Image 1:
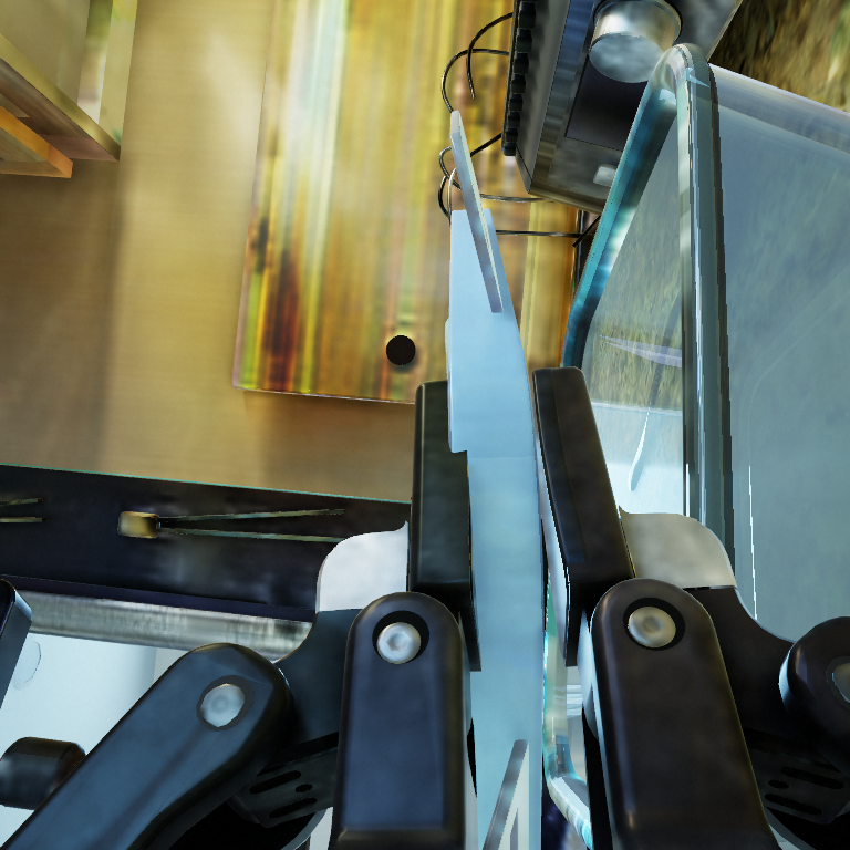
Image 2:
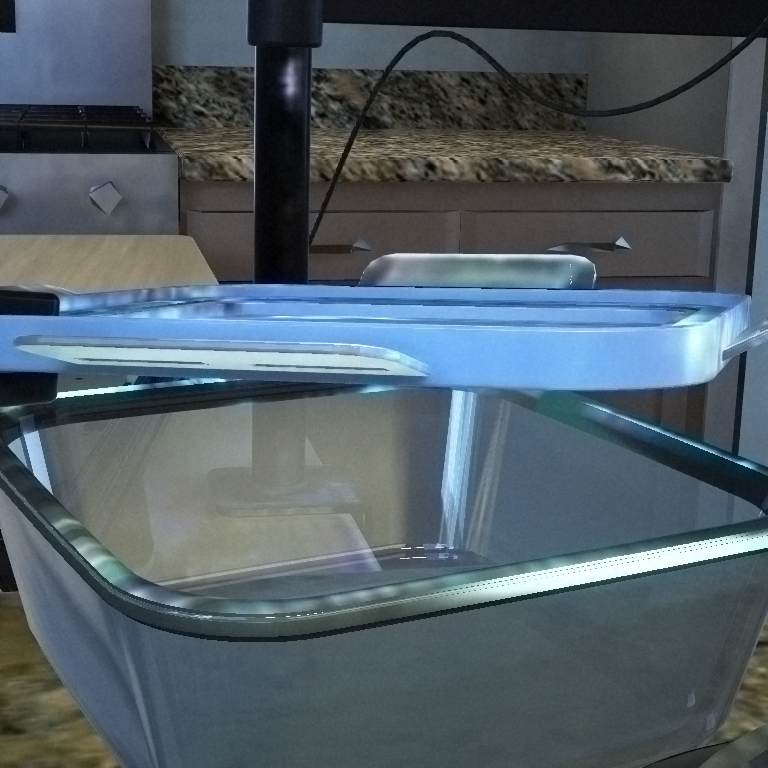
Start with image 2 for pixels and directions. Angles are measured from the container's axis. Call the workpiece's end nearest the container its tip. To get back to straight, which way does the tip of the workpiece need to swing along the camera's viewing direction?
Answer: Away from the camera

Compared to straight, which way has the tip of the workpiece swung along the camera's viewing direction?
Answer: Toward the camera

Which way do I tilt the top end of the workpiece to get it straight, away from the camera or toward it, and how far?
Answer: Toward the camera, 7 degrees

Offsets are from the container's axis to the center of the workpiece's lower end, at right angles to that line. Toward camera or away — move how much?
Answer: 24 mm toward the camera.

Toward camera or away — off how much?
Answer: 24 mm away from the camera.

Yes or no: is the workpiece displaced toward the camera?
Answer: No

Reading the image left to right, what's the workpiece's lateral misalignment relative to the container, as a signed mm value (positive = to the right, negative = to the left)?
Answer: +3 mm

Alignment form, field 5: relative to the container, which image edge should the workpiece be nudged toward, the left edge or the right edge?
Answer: Left edge

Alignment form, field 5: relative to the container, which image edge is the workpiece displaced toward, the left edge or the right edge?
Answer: Right edge
